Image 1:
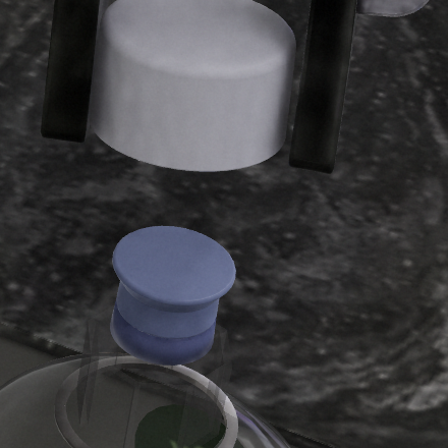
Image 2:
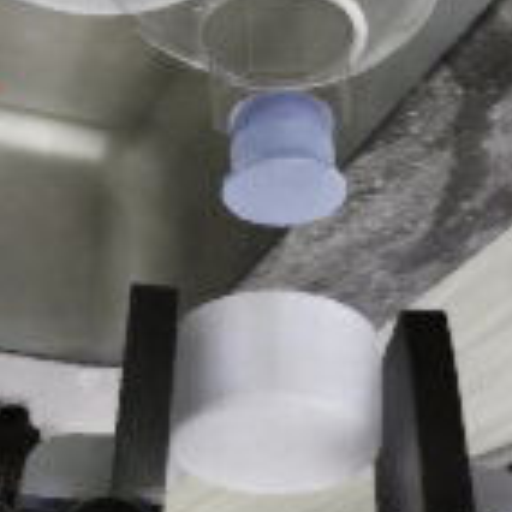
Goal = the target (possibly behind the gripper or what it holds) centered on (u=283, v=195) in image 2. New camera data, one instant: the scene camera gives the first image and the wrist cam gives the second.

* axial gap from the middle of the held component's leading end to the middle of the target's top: 27.3 mm
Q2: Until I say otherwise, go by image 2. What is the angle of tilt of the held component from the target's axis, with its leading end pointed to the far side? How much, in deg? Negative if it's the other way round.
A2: 8
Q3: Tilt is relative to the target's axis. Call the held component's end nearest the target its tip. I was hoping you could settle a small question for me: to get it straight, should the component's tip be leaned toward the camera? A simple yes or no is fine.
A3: Yes
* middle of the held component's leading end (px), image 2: [274, 348]
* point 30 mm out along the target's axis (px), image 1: [201, 114]
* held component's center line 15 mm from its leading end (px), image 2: [273, 436]
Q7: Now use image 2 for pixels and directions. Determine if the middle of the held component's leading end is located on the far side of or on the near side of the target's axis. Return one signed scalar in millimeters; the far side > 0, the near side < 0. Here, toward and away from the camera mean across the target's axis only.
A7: -0.3
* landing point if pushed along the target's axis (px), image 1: [162, 259]
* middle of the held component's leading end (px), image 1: [186, 125]
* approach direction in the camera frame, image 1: [-0.16, 0.78, 0.61]
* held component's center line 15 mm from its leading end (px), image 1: [197, 41]
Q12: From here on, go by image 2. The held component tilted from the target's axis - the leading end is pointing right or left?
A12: right
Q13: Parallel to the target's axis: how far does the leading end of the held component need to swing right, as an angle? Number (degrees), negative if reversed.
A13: -2
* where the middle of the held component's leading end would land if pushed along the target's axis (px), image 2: [271, 194]
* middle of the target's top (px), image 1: [174, 262]
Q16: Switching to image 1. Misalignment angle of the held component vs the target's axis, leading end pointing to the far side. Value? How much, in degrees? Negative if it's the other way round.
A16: -8
